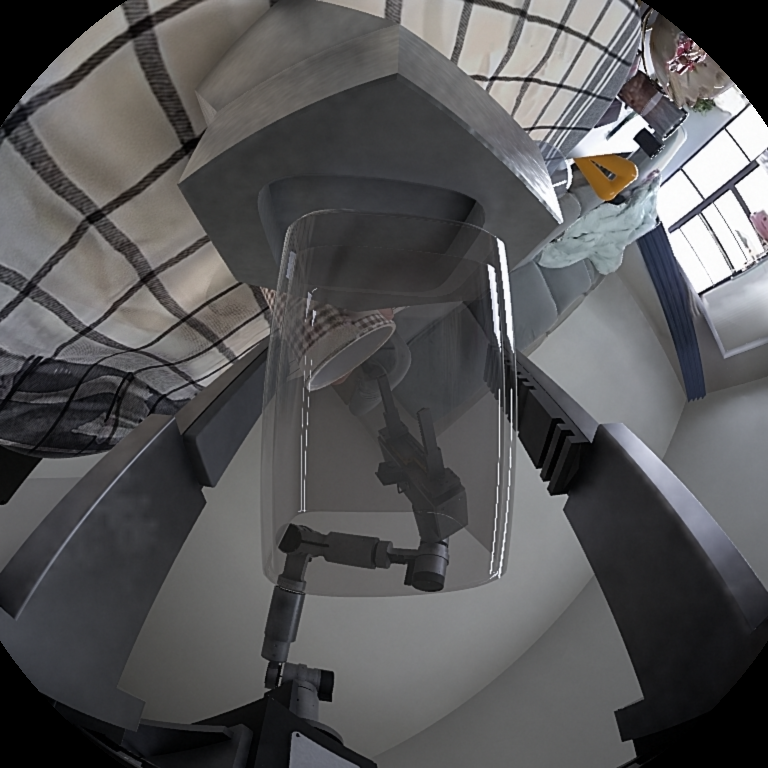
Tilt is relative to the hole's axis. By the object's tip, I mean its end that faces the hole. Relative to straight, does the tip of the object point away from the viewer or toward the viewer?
toward
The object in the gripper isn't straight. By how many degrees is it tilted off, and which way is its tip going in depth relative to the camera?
3.5°, tip toward the camera
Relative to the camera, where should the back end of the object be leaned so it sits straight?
Toward the camera
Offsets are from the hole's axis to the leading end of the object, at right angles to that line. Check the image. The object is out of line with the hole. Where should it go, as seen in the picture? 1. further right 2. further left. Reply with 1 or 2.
2
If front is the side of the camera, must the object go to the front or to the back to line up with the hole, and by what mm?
To the back, 1.1 mm.
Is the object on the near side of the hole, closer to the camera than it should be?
Yes
